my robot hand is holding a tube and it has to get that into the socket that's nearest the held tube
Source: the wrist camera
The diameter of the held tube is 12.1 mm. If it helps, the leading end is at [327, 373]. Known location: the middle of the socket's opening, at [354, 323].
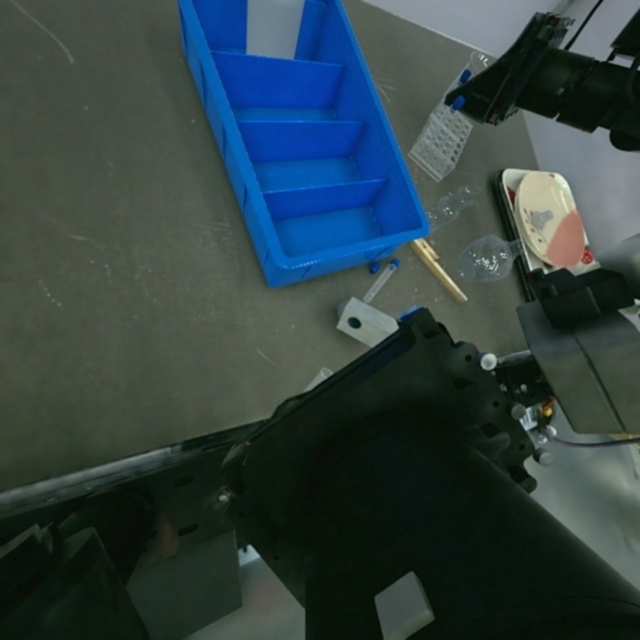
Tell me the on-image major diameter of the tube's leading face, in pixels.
14
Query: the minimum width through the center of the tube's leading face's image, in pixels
8
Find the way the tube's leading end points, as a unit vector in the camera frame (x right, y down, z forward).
[0.55, -0.47, 0.69]
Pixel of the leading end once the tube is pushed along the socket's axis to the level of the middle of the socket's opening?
[358, 322]
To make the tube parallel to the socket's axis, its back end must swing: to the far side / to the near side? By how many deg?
Unclear from this view: probably between 8° to the near side and 21° to the far side. A closer look or another angle would help.
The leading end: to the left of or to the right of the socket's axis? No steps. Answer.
Right
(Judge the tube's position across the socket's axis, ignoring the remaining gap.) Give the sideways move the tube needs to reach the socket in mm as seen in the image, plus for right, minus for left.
-4.1 mm
